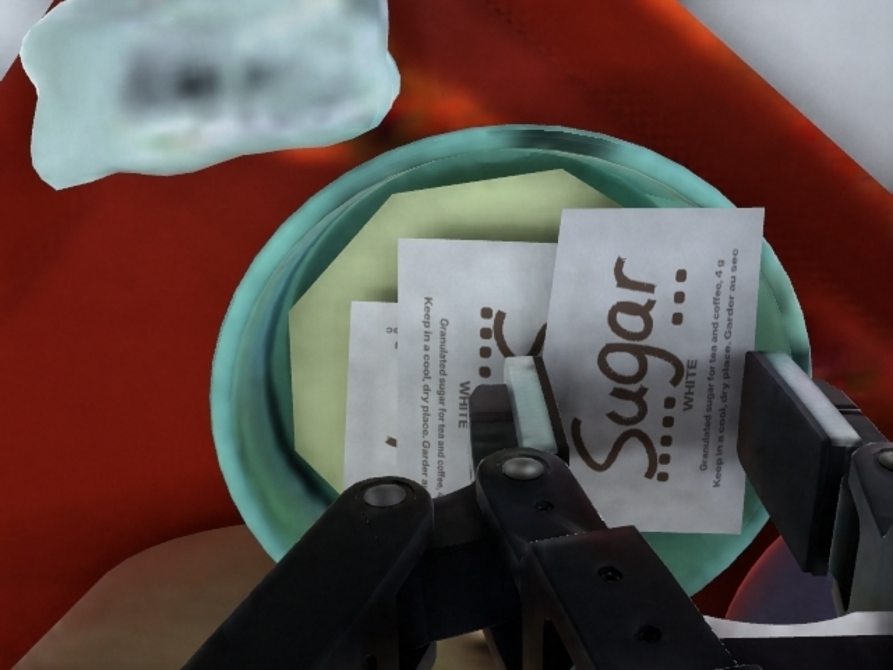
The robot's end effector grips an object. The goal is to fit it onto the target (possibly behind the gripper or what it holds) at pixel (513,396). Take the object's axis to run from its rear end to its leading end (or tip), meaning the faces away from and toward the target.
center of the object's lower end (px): (644, 383)
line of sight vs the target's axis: 29 degrees
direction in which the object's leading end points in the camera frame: [-0.01, -0.41, 0.91]
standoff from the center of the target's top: 4.7 mm
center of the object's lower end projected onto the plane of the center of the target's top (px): (639, 371)

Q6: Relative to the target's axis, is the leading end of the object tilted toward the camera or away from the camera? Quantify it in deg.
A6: away, 1 degree
